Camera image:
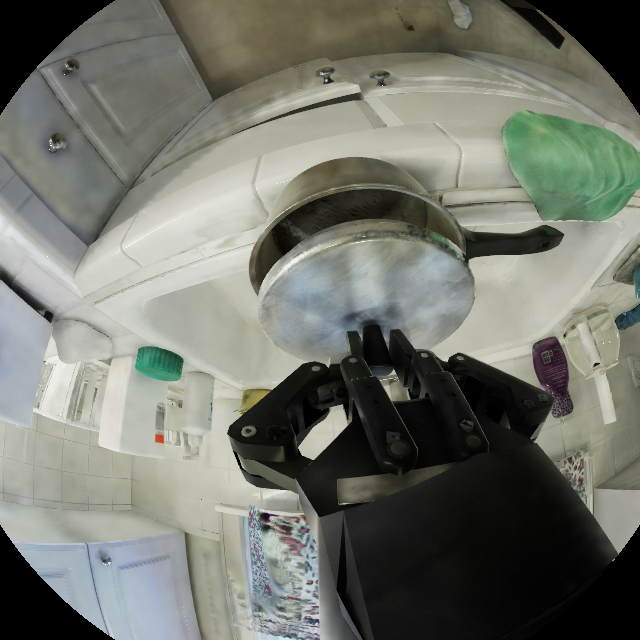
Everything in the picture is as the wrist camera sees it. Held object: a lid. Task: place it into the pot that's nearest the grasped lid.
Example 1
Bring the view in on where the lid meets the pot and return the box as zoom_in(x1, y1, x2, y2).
zoom_in(170, 80, 540, 450)
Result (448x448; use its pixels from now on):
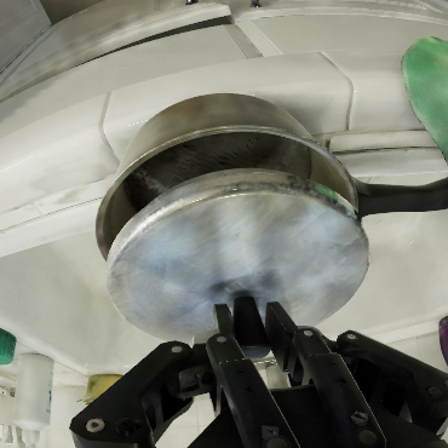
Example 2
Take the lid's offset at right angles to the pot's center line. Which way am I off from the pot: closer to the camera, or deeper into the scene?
Deeper into the scene.
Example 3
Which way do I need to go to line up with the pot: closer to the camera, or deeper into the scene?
Closer to the camera.
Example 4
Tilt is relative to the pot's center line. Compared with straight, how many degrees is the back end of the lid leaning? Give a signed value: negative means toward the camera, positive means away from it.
-5°
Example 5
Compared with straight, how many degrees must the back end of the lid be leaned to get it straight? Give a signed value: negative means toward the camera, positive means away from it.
+5°
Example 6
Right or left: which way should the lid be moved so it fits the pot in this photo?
left
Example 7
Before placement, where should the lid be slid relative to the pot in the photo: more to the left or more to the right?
It should be slid more to the left.
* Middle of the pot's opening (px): (231, 241)
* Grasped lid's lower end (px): (237, 263)
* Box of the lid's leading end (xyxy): [122, 167, 346, 318]
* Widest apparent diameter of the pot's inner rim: 256 px
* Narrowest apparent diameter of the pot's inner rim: 166 px
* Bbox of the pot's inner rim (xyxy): [99, 131, 353, 300]
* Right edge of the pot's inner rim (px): (352, 223)
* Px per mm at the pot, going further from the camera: 1.0
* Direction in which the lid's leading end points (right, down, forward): [-0.03, -0.83, 0.56]
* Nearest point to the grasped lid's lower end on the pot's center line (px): (232, 252)
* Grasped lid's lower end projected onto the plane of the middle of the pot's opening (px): (235, 252)
